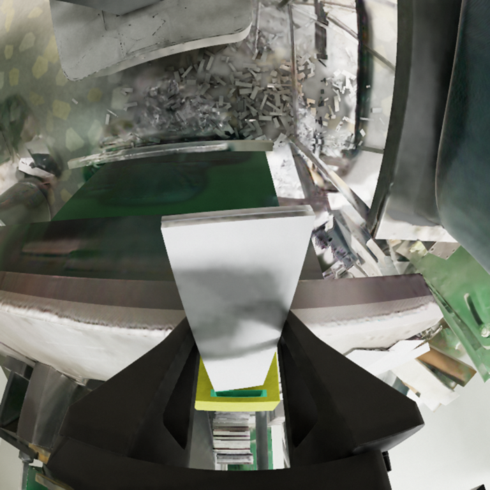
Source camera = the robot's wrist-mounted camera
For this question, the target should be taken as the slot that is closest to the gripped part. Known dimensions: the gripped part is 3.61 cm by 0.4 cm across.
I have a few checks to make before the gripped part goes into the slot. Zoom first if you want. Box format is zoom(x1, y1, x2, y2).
zoom(160, 270, 310, 420)
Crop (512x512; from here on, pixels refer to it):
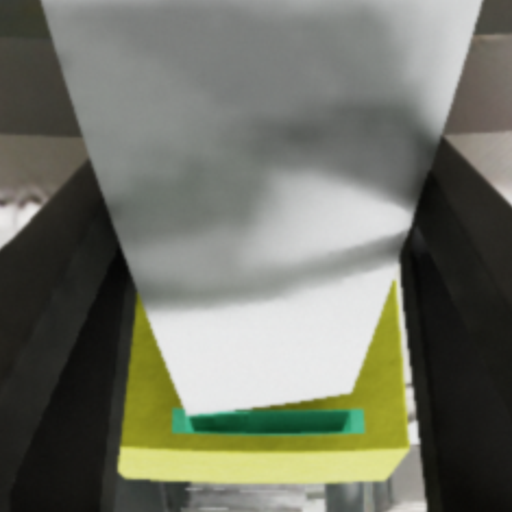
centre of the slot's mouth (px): (268, 422)
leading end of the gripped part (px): (267, 397)
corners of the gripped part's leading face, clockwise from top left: (184, 398), (347, 376), (351, 392), (186, 415)
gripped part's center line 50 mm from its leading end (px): (268, 328)
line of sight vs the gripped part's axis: 13.7°
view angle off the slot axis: 13.3°
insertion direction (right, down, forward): [-0.02, 0.75, 0.66]
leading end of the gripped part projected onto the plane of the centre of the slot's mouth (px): (268, 407)
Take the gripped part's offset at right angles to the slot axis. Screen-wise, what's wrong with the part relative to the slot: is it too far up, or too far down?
It's too far up on the screen.
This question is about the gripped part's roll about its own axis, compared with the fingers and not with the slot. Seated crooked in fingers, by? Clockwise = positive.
-8.6°
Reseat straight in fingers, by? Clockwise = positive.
+8.6°
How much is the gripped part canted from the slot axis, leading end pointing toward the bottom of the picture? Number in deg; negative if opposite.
-1.4
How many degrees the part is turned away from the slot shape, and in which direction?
8.7° counterclockwise
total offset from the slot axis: 3.9 mm
